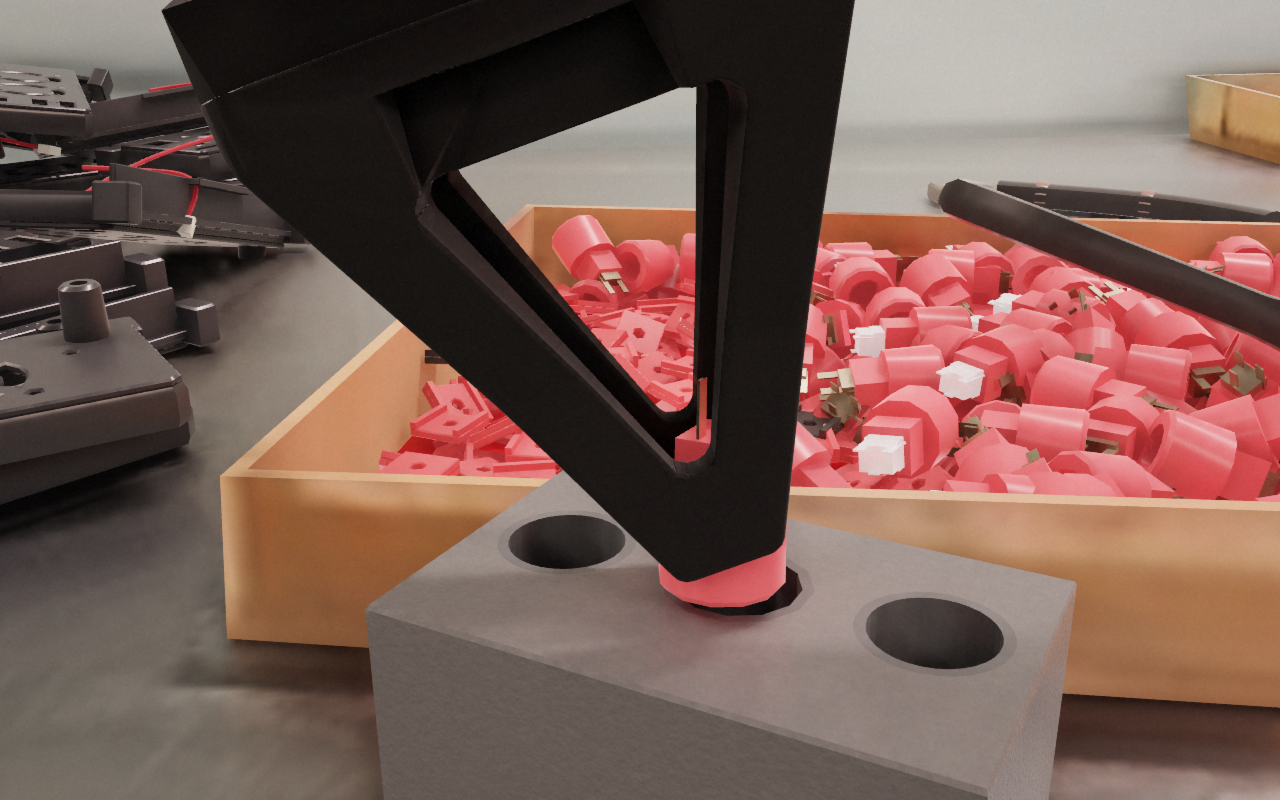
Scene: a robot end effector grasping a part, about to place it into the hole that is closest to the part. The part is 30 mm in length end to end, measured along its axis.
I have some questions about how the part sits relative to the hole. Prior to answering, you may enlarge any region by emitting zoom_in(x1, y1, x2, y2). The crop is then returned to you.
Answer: zoom_in(660, 440, 930, 710)
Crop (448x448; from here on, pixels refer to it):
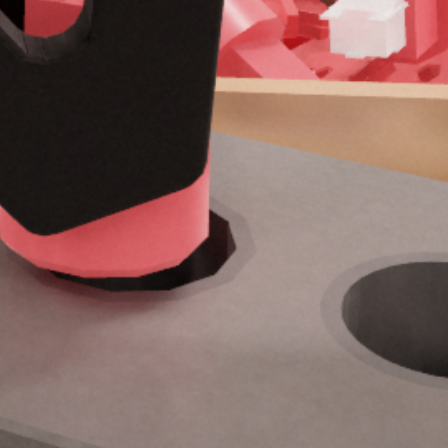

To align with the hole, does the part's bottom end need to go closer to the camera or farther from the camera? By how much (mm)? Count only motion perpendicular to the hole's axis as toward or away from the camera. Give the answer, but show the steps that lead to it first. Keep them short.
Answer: Leading end at [101, 236], hole at [128, 237]
Gap along the axis ≈ 2.0 mm
Pushed straight in, it lands at [101, 257]
Its miss has a component of 21.2 px closer to the camera
Scale that way ≈ 5.91 px/mm
Offset = 21.2 / 5.91 = 3.6 mm
=> 3.6 mm farther

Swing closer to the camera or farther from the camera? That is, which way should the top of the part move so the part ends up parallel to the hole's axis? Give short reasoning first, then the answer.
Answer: If it were straight, the part would be seen about 61° from end-on
It's seen about 66° from end-on
Its top leans 66 - 61 = 5° farther from the camera, so its leading end points closer to the camera
=> closer

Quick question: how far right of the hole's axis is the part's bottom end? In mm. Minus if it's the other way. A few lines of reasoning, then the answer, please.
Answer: Leading end at [101, 236], hole at [128, 237]
Gap along the axis ≈ 2.0 mm
Pushed straight in, it lands at [101, 257]
Its miss has a component of 27.0 px left
Scale that way ≈ 11.94 px/mm
Offset = 27.0 / 11.94 = 2.3 mm
=> -2.3
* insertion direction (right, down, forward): [0.01, 0.93, 0.36]
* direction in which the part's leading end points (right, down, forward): [0.00, 0.96, 0.28]
